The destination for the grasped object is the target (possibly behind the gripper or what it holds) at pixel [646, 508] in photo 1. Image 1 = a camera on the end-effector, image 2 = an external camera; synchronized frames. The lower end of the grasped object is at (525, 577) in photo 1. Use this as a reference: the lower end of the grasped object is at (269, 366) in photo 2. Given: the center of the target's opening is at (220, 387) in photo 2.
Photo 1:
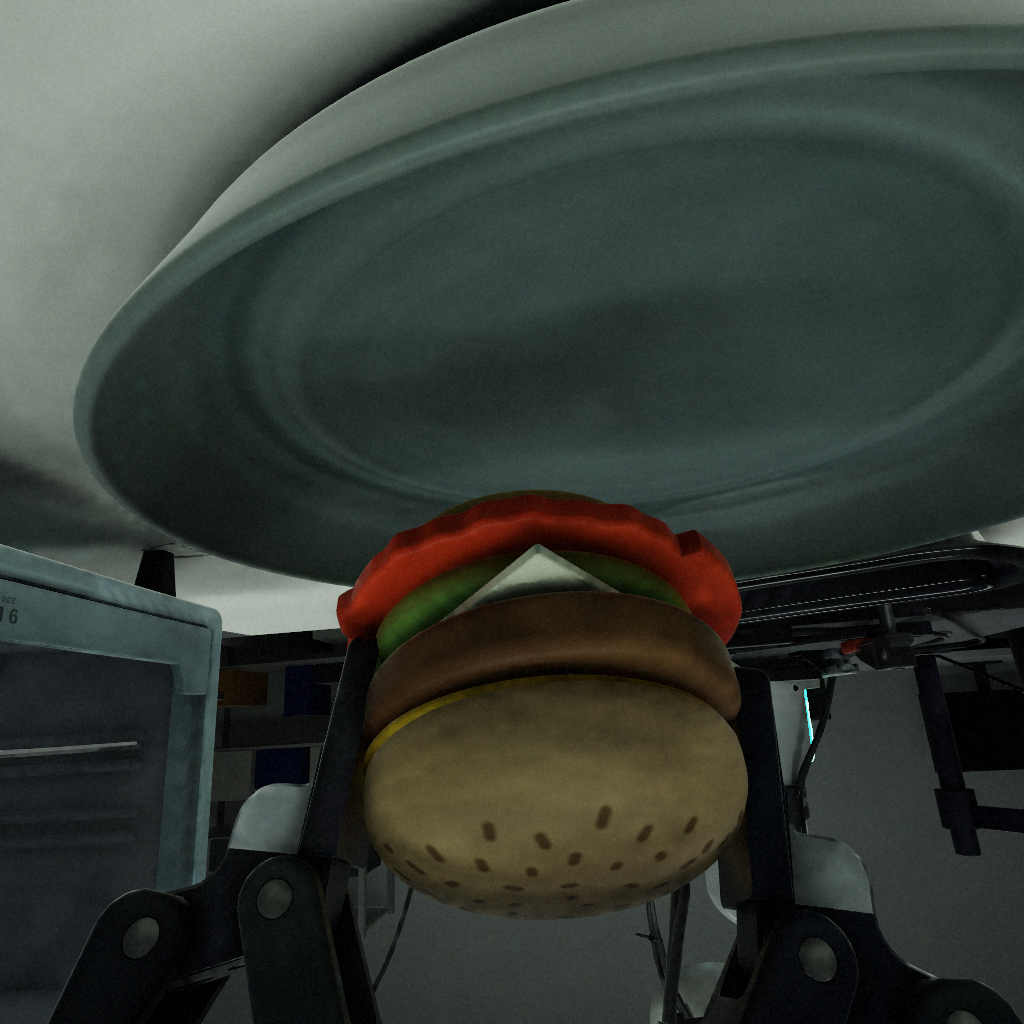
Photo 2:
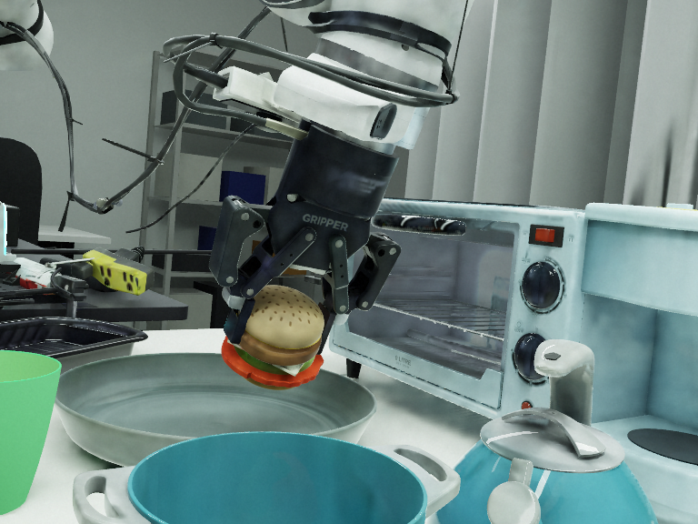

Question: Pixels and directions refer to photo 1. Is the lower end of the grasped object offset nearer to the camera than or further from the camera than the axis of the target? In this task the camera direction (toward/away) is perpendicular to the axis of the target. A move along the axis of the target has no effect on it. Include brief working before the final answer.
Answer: Photo 1: leading end at (525, 577), target at (646, 508)
Photo 2: leading end at (269, 366), target at (220, 387)
Let g be the gap along the axis, d the offset away from photo 1's camera, and s the offset to the right in photo 1
s ≈ -30.3 mm
In photo 1 it looks 12.3 mm out along the axis: 0.96 g + 0.28 d + 0.03 s = 12.3
In photo 2 it looks 36.5 mm across the axis (right is positive): -0.44 d - 0.9 s = 36.5
Solving: g = 19.9 mm, d = -21.0 mm
Final answer: nearer

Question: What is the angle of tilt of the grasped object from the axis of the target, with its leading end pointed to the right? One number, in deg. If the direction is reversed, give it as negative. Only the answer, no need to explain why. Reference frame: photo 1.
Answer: -3

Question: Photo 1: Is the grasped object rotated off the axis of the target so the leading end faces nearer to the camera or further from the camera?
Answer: further
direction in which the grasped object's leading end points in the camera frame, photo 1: [-0.05, -0.74, 0.67]
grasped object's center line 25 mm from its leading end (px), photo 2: (276, 341)
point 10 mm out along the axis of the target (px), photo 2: (221, 374)
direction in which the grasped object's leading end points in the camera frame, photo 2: [-0.28, 0.86, 0.44]
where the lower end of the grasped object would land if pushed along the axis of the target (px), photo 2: (266, 391)
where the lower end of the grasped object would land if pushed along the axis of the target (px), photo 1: (520, 493)
